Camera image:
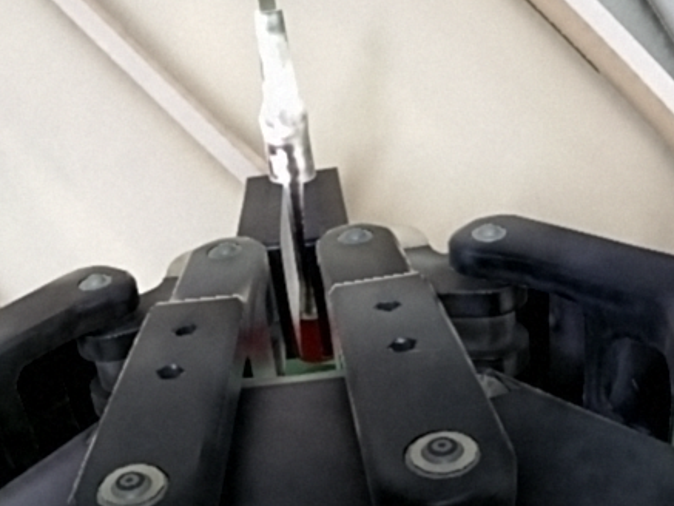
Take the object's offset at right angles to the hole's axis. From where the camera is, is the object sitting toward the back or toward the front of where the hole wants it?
back
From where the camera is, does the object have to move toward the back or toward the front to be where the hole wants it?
front
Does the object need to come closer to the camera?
Yes.
